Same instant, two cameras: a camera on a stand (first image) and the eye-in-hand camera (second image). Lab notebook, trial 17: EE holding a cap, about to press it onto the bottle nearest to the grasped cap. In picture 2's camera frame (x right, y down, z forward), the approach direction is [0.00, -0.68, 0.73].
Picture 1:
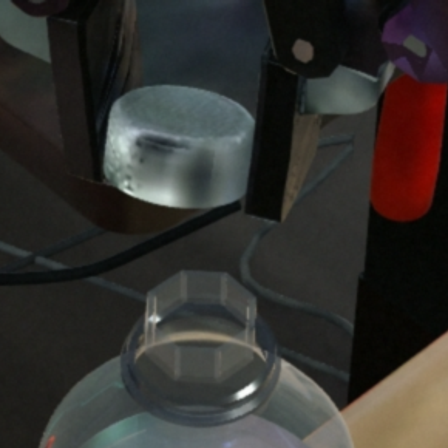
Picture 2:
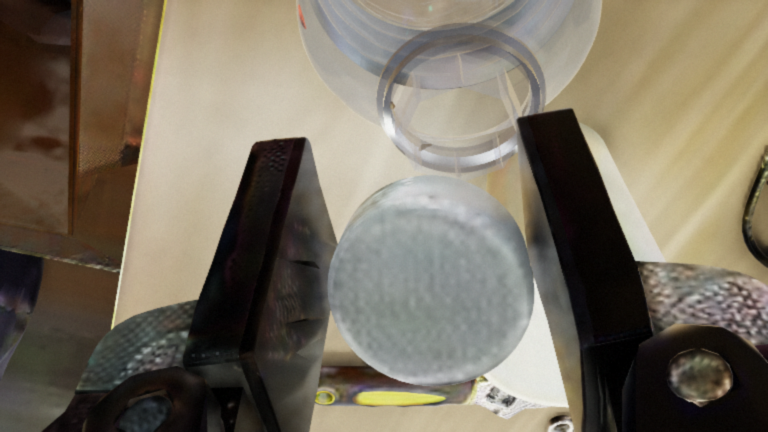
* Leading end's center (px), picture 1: (176, 174)
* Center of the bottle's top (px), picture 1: (200, 311)
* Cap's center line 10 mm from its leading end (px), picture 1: (183, 121)
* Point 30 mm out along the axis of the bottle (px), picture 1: (201, 196)
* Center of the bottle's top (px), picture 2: (460, 134)
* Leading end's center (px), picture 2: (432, 266)
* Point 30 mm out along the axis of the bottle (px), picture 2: (474, 265)
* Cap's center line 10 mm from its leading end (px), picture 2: (431, 300)
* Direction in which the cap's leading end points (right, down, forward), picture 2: [0.07, -0.37, 0.93]
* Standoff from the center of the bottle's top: 31.5 mm
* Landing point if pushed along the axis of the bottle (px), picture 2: (425, 127)
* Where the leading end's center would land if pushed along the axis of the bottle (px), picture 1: (176, 295)
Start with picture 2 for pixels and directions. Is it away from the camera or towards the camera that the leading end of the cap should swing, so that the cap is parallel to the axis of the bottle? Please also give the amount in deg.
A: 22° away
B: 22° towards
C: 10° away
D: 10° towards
B
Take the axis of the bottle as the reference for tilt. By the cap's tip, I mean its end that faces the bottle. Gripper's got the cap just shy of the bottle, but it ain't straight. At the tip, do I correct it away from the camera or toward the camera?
Toward
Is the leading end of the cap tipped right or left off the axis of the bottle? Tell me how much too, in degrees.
1° right
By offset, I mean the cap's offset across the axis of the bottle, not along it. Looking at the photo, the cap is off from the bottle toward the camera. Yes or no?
Yes
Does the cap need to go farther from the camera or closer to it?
Farther from the camera, by 2.0 mm.
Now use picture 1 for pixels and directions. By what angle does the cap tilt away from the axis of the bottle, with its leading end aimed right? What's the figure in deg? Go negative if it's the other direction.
-7
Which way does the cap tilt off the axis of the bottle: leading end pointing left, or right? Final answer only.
Left
